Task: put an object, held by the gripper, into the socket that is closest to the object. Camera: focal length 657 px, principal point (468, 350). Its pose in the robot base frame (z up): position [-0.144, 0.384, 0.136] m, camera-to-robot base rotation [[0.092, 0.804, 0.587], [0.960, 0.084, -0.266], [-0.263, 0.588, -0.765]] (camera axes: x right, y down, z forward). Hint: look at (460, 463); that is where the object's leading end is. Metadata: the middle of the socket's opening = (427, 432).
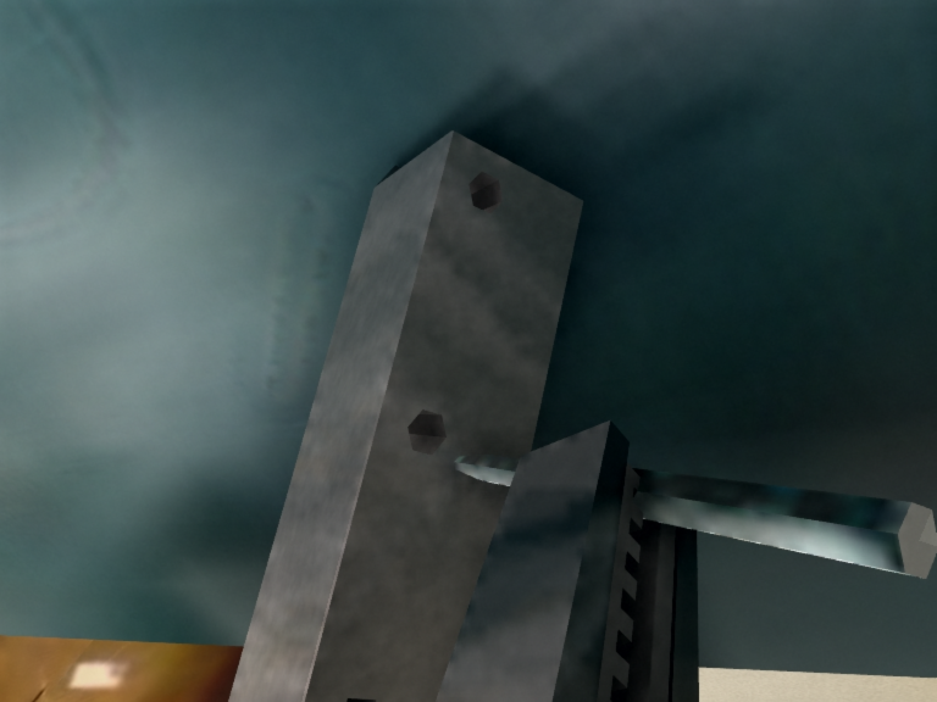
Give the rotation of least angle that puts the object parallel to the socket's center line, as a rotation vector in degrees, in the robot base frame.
[0, 0, 0]
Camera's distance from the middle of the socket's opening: 10.5 cm
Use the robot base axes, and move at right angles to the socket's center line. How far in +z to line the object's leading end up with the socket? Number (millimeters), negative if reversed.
-0.2
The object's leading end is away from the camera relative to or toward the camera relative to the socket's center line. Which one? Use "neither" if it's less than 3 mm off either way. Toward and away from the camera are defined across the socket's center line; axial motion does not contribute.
Away
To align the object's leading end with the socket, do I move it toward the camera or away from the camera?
Toward
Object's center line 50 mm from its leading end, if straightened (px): (721, 506)
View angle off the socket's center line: 27 degrees
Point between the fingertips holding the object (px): (606, 495)
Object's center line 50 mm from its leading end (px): (722, 505)
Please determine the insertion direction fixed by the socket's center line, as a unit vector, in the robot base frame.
[0.51, -0.71, -0.49]
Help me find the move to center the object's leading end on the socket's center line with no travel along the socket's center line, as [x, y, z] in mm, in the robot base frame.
[-5.9, -4.1, -0.2]
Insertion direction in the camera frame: [-0.51, 0.07, 0.86]
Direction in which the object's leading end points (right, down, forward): [-0.51, 0.07, 0.86]
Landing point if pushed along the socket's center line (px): (455, 462)
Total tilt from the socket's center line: 0 degrees
